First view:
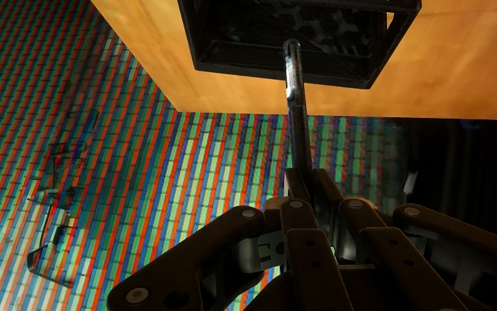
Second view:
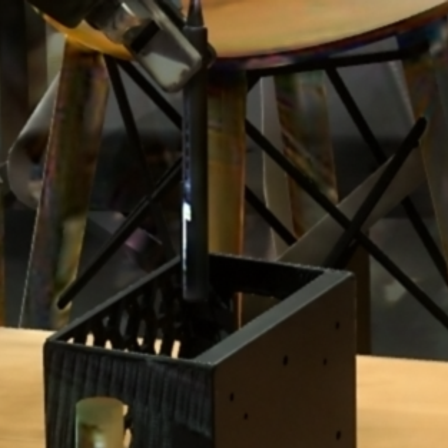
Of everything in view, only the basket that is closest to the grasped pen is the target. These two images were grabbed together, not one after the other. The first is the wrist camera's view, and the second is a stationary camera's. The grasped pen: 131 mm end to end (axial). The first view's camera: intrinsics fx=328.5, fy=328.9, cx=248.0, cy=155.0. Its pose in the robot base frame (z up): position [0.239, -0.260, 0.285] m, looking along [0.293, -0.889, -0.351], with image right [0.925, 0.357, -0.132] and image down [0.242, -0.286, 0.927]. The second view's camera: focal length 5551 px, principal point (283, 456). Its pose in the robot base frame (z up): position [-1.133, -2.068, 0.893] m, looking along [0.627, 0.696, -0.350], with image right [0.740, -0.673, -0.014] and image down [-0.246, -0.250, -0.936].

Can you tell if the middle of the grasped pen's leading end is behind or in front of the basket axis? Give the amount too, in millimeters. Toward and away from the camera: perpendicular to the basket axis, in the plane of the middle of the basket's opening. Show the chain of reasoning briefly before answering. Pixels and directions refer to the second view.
The second view: leading end at (196, 300), basket at (193, 305)
The first view: leading end at (291, 43), basket at (286, 41)
Let g be the gap along the axis, d the offset away from the second view's camera, and s the offset to the right in the second view
s ≈ 1.2 mm
In the second view it looks 2.0 mm out along the axis: 0.95 g + 0.32 d = 2.0
In the first view it looks 3.2 mm across the axis (right is positive): 0.9 d + 0.44 s = 3.2
Solving: g = 1.1 mm, d = 3.0 mm
So: 3.0 mm behind
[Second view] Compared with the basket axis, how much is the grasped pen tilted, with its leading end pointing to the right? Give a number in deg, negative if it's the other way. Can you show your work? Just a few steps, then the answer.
Leading end at (196, 300)
50 mm back along its center line: (195, 182)
If it were straight, that would be at (193, 186)
The difference has a component of 2.1 px to the right
At about 2.41 px/mm, that's 2.1 / 2.41 = 0.9 mm
Its rear end leans asin(0.9 / 50) = 1° that way, so its leading end points to the left
So: -1
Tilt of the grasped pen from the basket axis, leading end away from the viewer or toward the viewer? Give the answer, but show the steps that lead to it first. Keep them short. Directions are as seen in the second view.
Leading end at (196, 300)
50 mm back along its center line: (195, 182)
If it were straight, that would be at (193, 186)
The difference has a component of 5.8 px away from the viewer
At about 0.73 px/mm, that's 5.8 / 0.73 = 7.9 mm
Its rear end leans asin(7.9 / 50) = 9° that way, so its leading end points toward the viewer
So: Toward
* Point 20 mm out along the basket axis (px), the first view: (283, 68)
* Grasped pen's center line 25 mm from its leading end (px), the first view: (294, 75)
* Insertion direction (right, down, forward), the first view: [0.13, -0.93, 0.35]
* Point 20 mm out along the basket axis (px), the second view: (192, 260)
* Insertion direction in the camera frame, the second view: [0.01, 0.94, 0.35]
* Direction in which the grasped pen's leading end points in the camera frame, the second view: [0.00, 0.98, 0.20]
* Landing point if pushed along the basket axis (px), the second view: (196, 303)
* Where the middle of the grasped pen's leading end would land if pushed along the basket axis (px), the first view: (291, 41)
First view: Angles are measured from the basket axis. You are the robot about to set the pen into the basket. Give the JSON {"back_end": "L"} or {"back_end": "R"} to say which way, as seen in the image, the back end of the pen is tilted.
{"back_end": "R"}
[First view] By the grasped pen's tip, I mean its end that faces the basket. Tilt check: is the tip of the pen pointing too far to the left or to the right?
left
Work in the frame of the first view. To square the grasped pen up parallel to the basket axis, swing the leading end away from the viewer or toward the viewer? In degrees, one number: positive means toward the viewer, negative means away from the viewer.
+3
